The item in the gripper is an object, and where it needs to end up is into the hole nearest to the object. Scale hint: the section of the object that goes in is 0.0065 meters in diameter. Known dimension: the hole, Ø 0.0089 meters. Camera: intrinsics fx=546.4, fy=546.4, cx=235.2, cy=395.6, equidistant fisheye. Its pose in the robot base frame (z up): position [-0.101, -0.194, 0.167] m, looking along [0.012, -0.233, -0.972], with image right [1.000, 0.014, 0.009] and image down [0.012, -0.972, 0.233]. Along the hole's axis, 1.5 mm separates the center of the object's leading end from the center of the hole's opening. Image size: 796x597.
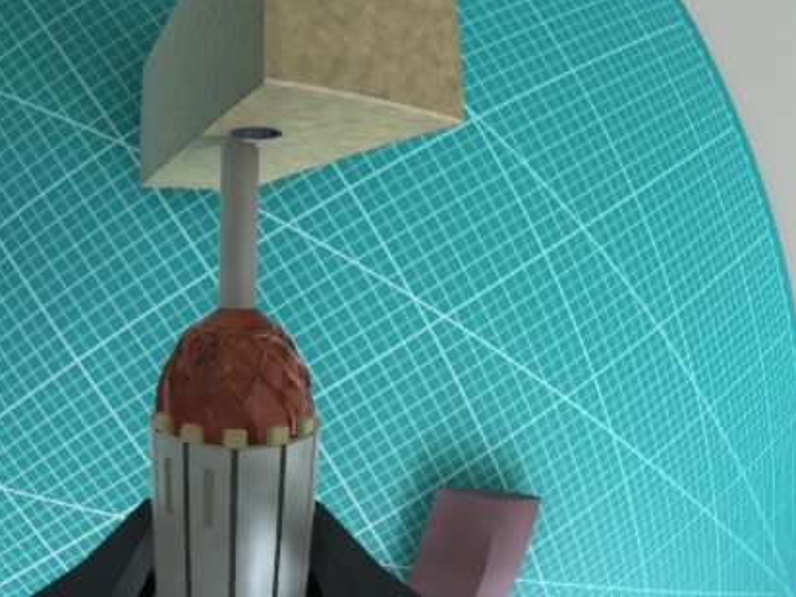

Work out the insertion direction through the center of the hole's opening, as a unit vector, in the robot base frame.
[0.00, 1.00, 0.00]

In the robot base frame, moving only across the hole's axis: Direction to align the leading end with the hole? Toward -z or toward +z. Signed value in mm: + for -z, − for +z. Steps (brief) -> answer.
Move to the right ≈ 2.6 mm, along [1.00, 0.00, 0.03]
Move further from the camera ≈ -2.0 mm, along [0.03, 0.00, -1.00]
z: 2.6 × 0.03 + -2.0 × -1.0 = 2.1 mm
Answer: -2.1

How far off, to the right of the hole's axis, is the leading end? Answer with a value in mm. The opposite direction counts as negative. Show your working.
Leading end at x=240, y=144, hole at x=255, y=133
Gap along the axis ≈ 1.5 mm
Pushed straight in, it lands at x=240, y=135
Its miss has a component of 15.6 px to the left
Scale that way ≈ 5.92 px/mm
Offset = 15.6 / 5.92 = 2.6 mm
Answer: -2.6

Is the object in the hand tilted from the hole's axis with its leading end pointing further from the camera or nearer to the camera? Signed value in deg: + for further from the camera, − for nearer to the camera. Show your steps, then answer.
Leading end at x=240, y=144
50 mm back along its center line: x=234, y=423
If it were straight, that would be at x=236, y=427
The difference has a component of 3.9 px further from the camera
At about 1.57 px/mm, that's 3.9 / 1.57 = 2.5 mm
Its rear end leans asin(2.5 / 50) = 3° that way, so its leading end points nearer to the camera
Answer: -3

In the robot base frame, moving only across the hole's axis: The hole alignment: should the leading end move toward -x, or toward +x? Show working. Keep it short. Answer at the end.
Move to the right ≈ 2.6 mm, along [1.00, 0.00, 0.03]
Move further from the camera ≈ -2.0 mm, along [0.03, 0.00, -1.00]
x: 2.6 × 1.0 + -2.0 × 0.03 = 2.5 mm
Answer: +x

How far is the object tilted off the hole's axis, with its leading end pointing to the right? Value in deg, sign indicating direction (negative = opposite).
0
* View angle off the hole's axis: 76°
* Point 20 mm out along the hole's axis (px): x=254, y=249
